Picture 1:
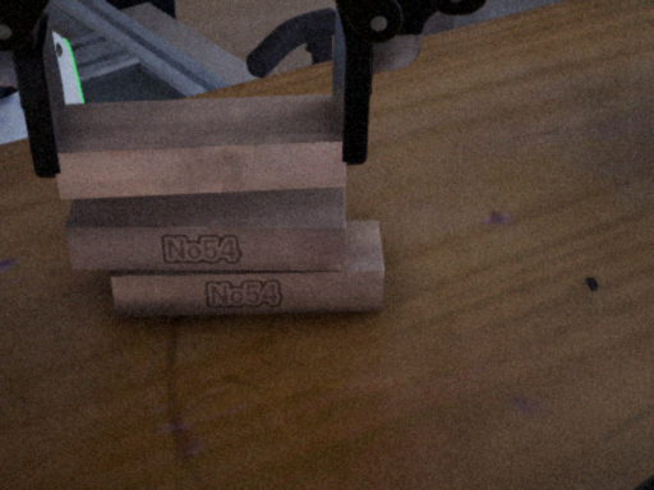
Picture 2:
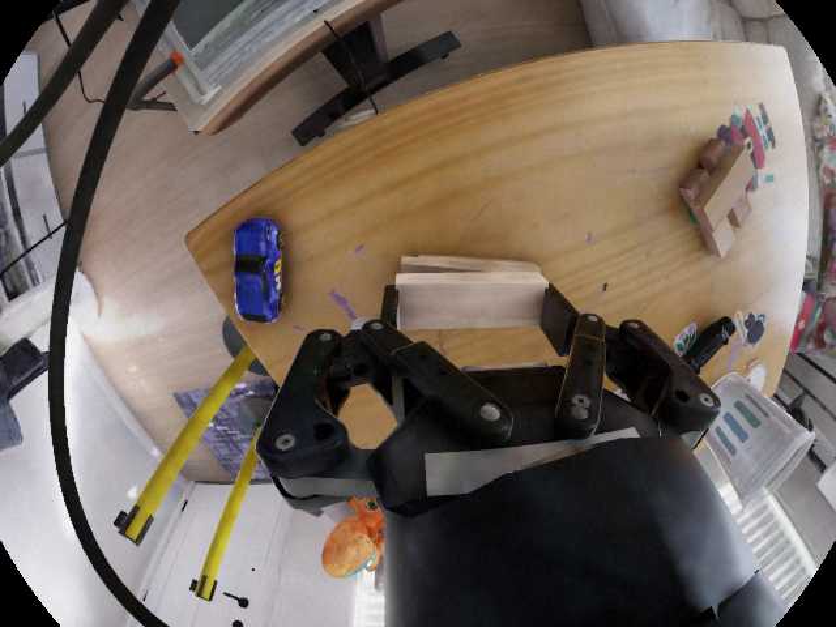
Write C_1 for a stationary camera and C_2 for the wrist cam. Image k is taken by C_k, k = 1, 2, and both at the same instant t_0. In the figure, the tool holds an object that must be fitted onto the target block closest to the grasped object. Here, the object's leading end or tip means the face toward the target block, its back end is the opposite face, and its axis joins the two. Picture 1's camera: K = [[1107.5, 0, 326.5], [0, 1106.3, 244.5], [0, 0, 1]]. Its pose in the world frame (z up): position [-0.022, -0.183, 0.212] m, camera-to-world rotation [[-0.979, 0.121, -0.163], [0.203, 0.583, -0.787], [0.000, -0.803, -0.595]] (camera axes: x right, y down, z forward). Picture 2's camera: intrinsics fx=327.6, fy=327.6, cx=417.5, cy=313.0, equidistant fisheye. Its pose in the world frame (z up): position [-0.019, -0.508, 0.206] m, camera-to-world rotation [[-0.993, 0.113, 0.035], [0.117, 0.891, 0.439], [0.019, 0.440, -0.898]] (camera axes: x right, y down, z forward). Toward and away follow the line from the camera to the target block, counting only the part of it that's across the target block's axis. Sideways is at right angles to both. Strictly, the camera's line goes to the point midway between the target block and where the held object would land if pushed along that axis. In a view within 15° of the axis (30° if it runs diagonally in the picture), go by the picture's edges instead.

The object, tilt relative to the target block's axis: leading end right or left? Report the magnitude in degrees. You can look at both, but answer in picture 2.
0°

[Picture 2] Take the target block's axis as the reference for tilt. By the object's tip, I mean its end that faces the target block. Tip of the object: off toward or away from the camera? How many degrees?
Toward, 2°

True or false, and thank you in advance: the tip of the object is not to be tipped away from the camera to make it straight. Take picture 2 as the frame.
False

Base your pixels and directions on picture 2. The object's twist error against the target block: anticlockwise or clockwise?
The twist error is anticlockwise.

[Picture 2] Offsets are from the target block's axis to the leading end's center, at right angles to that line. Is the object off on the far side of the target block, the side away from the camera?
No

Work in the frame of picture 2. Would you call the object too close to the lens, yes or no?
Yes
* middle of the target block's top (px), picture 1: (208, 201)
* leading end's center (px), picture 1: (203, 167)
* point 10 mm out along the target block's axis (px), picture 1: (206, 171)
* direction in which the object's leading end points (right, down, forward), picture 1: [-0.01, 0.79, 0.61]
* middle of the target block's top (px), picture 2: (467, 290)
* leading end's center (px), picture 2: (469, 294)
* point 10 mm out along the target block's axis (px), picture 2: (470, 297)
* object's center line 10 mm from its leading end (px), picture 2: (472, 302)
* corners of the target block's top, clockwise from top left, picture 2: (400, 262), (535, 276), (525, 316), (397, 305)
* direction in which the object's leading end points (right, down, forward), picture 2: [-0.03, -0.46, 0.89]
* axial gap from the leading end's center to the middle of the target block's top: 10.0 mm
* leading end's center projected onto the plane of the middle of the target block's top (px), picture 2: (466, 287)
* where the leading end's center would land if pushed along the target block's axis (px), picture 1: (206, 198)
